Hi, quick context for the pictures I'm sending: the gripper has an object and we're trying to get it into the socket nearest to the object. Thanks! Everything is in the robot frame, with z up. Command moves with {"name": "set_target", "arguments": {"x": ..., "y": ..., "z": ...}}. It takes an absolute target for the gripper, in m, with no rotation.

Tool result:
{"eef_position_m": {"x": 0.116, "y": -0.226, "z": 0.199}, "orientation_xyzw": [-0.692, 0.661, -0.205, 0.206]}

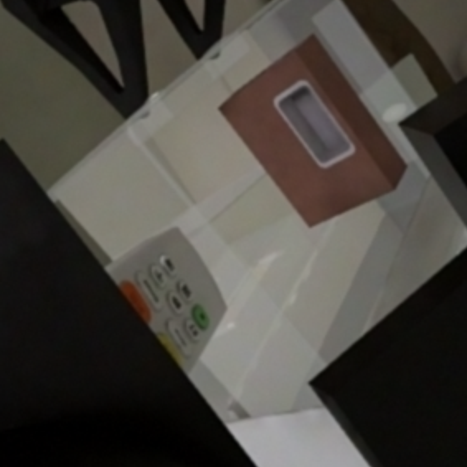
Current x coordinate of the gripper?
0.116 m

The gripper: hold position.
{"name": "set_target", "arguments": {"x": 0.116, "y": -0.226, "z": 0.199}}

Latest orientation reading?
[-0.692, 0.661, -0.205, 0.206]
